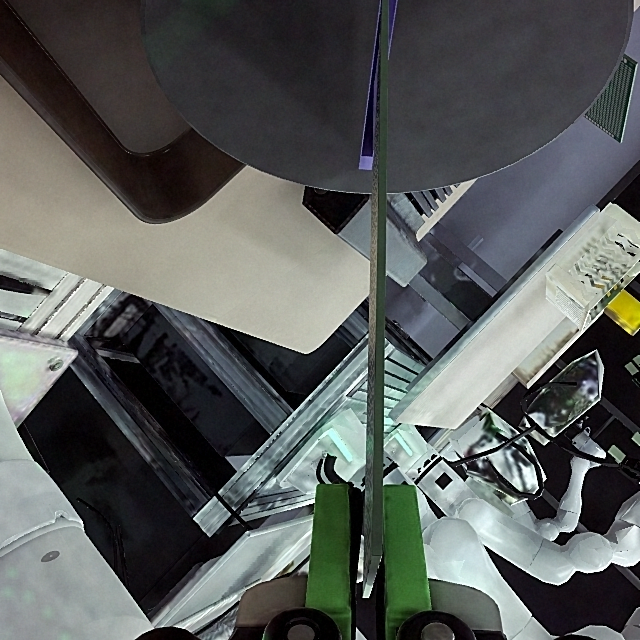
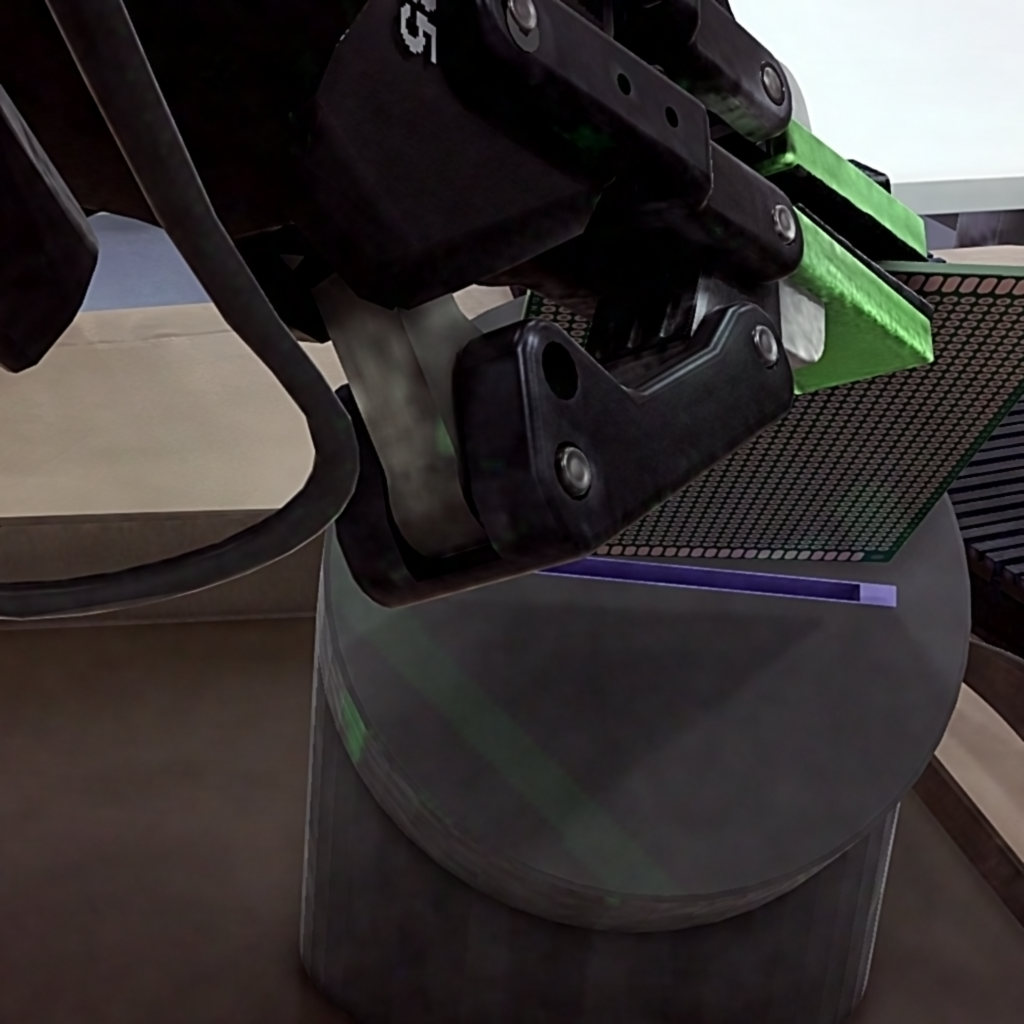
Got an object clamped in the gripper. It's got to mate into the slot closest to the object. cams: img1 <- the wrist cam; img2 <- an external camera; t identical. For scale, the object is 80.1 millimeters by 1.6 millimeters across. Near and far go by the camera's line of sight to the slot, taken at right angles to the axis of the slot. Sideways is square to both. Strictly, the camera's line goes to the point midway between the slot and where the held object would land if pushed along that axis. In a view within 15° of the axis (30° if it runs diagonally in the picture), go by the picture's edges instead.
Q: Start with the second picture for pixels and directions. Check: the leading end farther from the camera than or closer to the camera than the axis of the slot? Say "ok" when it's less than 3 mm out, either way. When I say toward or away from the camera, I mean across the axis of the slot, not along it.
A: ok

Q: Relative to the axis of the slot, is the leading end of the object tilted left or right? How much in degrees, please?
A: right, 1 degree

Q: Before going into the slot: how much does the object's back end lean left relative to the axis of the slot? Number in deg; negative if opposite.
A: +1

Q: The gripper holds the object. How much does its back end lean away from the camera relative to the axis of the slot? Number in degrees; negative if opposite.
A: -1

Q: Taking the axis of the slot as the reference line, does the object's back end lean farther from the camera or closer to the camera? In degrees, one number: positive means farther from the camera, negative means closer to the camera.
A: -1

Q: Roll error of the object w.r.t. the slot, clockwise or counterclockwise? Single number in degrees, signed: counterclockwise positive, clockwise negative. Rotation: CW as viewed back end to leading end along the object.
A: +4

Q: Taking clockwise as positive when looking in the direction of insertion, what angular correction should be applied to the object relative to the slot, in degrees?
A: 4°
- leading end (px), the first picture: [378, 107]
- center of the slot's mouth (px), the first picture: [379, 64]
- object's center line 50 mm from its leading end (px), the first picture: [375, 271]
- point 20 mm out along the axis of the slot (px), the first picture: [378, 124]
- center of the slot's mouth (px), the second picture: [653, 573]
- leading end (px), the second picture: [680, 553]
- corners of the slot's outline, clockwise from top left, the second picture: [442, 544], [860, 584], [860, 601], [441, 562]
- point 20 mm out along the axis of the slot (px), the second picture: [673, 538]
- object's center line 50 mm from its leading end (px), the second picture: [731, 455]
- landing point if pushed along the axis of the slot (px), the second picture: [668, 574]
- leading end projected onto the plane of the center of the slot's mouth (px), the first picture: [379, 72]
